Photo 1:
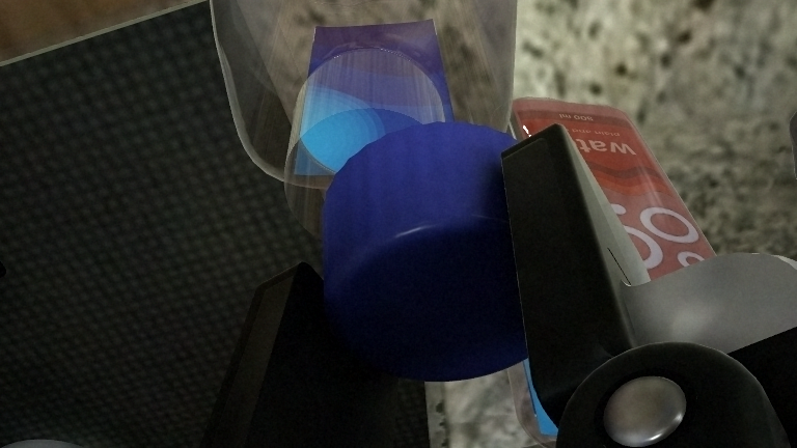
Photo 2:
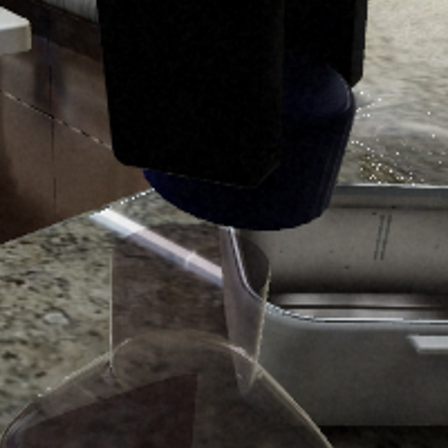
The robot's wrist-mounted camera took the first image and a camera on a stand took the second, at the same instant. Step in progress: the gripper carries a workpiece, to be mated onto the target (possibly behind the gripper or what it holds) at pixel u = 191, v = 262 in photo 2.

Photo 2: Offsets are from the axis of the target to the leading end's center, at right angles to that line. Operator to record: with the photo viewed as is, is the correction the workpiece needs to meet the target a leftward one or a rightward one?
Leftward

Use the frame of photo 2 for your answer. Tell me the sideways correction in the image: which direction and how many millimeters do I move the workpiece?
Left, 6.0 mm

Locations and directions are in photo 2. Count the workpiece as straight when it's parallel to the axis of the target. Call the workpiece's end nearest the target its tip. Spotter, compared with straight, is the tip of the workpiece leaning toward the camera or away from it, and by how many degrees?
Away from the camera, 5°

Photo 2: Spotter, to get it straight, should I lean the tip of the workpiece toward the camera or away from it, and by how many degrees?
Toward the camera, 5°

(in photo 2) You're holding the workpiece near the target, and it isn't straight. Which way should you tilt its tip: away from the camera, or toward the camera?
toward

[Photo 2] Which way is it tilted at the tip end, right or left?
left

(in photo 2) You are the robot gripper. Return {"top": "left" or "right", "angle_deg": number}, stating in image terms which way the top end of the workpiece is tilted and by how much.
{"top": "right", "angle_deg": 5}

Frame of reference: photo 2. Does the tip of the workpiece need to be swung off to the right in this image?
Yes.

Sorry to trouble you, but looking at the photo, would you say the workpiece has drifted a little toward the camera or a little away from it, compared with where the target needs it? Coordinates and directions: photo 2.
away

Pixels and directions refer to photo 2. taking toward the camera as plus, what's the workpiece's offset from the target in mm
-7.5 mm
